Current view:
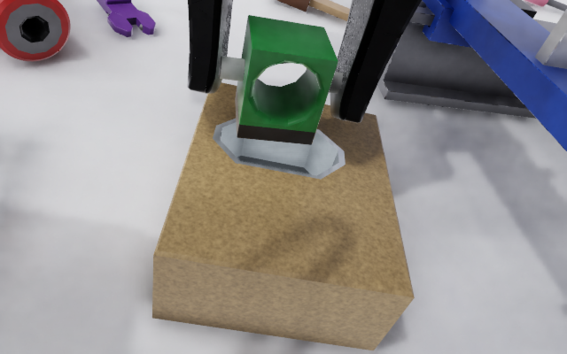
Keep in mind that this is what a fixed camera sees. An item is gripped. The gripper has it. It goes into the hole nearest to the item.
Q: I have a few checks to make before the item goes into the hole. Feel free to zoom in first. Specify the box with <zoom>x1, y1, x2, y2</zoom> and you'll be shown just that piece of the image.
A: <zoom>110, 0, 410, 300</zoom>
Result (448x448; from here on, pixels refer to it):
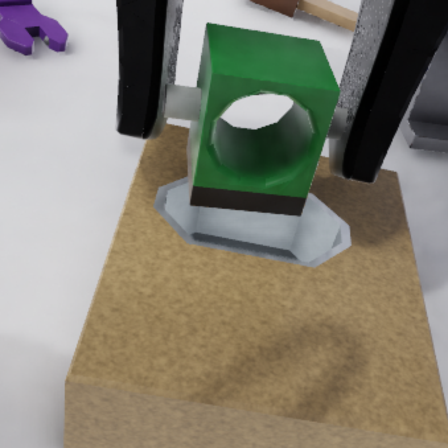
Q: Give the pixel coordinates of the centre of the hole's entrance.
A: (254, 216)
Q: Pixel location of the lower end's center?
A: (241, 181)
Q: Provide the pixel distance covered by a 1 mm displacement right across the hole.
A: 4.8
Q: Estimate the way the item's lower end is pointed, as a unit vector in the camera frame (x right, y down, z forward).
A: [-0.21, 0.73, 0.65]
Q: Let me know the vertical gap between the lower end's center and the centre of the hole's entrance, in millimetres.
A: 6.2 mm
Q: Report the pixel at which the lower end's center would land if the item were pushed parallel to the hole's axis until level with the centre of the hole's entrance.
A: (235, 205)
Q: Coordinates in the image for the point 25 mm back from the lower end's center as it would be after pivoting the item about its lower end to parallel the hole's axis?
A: (268, 68)
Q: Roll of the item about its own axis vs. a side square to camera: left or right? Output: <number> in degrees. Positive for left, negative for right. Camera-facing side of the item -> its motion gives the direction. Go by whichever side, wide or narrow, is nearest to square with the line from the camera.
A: -13
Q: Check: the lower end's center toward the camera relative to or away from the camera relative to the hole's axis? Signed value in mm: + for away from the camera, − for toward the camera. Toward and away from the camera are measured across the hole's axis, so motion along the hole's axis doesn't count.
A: 2.0
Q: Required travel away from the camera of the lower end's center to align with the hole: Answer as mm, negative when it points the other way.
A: -2.0
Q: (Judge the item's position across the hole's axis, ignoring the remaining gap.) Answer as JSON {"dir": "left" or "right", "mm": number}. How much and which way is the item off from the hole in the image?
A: {"dir": "left", "mm": 4.3}
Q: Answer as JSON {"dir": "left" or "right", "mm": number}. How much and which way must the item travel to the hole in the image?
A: {"dir": "right", "mm": 4.3}
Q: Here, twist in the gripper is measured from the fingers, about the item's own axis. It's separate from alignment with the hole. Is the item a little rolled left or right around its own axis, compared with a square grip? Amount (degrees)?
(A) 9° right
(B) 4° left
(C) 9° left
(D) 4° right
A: A
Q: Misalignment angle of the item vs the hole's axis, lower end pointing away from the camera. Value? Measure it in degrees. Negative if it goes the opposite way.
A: -1
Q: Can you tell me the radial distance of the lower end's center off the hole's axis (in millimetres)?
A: 4.8 mm
